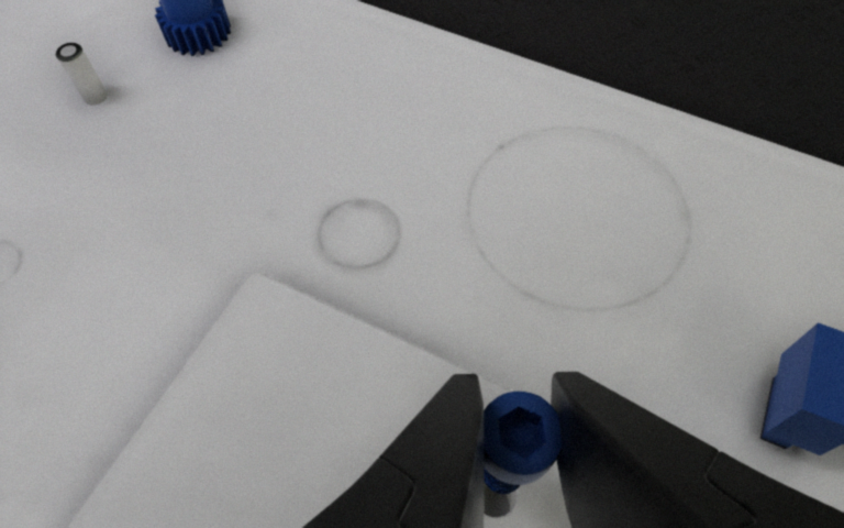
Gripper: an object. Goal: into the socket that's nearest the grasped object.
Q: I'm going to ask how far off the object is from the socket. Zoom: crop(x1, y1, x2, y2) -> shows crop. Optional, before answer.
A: crop(410, 378, 560, 528)
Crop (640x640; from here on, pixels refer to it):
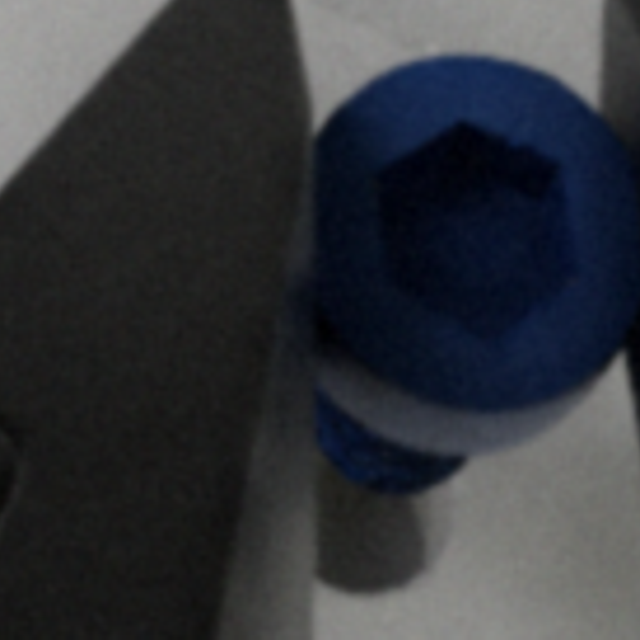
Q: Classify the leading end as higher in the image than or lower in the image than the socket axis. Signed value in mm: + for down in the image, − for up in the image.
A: -1
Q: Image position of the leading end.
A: [392, 397]
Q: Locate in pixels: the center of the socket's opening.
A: [361, 494]
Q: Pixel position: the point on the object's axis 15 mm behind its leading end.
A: [432, 313]
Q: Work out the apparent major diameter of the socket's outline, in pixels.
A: 194
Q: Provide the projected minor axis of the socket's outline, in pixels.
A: 180
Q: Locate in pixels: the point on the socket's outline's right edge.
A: [454, 494]
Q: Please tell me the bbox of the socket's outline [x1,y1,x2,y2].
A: [269, 400, 454, 591]
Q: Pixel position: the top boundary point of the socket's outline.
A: [356, 399]
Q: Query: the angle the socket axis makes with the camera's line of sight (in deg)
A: 12.3
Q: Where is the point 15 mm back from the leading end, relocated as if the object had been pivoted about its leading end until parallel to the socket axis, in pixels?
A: [427, 307]
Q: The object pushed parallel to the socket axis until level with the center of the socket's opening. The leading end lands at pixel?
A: [360, 479]
